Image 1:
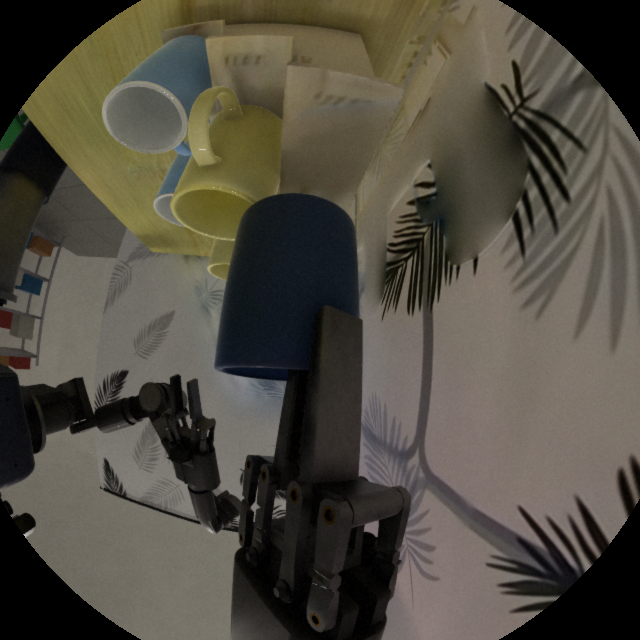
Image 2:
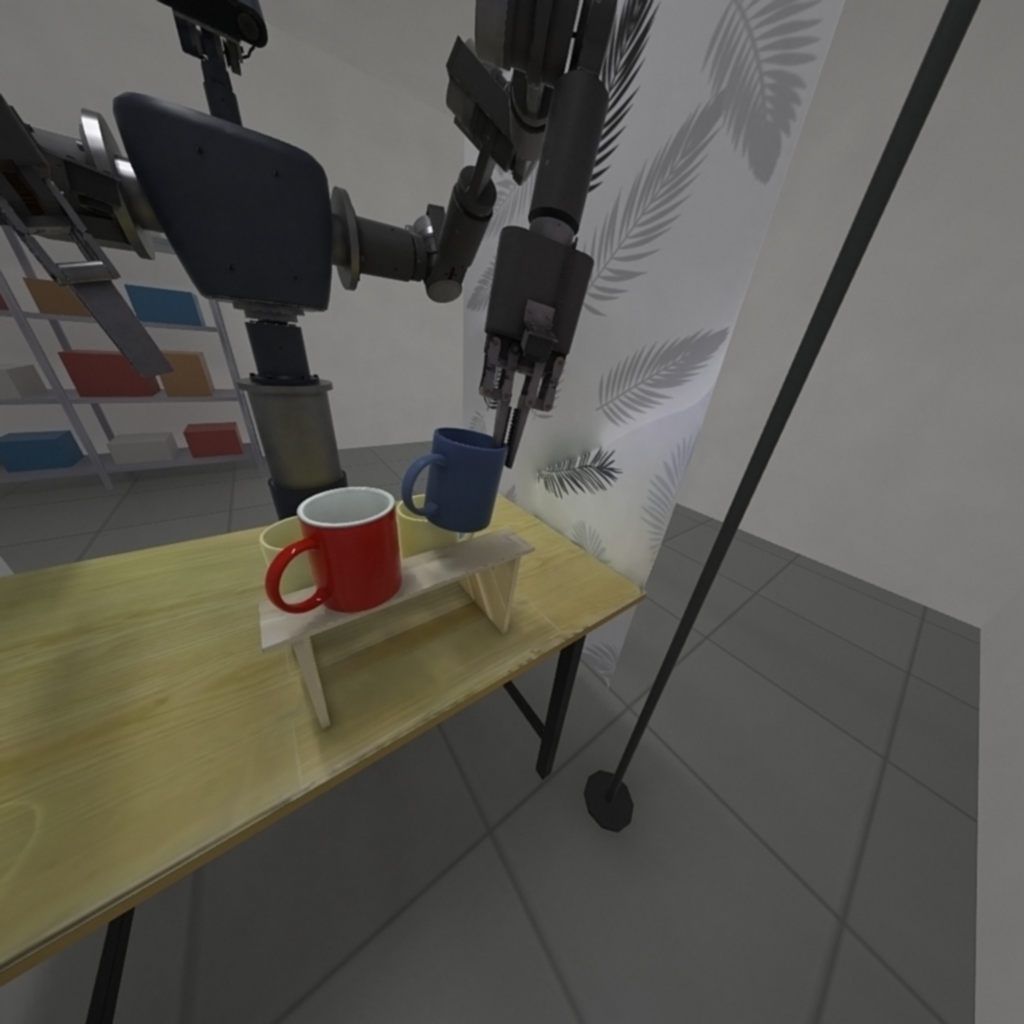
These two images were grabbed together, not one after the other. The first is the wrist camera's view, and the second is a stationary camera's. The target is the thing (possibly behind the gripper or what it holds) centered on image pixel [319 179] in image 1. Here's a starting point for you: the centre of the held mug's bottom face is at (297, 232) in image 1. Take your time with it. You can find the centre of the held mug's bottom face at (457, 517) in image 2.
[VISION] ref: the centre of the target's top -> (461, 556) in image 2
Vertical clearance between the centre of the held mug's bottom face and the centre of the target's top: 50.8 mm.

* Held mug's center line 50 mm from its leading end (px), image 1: (291, 298)
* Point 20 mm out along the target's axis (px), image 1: (317, 199)
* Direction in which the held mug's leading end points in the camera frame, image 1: [0.03, -0.95, 0.31]
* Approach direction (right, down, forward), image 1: [0.11, -0.98, 0.17]
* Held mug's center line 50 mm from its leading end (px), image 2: (464, 478)
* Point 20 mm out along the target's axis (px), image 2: (461, 542)
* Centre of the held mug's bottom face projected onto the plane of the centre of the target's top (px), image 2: (457, 552)
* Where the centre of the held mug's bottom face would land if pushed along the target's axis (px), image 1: (306, 177)
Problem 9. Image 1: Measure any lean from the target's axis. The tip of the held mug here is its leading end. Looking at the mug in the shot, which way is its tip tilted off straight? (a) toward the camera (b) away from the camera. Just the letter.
b
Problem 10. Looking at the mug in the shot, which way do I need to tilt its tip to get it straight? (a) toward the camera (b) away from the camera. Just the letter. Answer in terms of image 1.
a
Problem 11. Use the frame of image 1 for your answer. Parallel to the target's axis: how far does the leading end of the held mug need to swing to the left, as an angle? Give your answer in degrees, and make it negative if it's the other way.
-3.4
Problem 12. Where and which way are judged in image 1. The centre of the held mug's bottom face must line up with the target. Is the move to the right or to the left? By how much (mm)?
Right, 10 mm
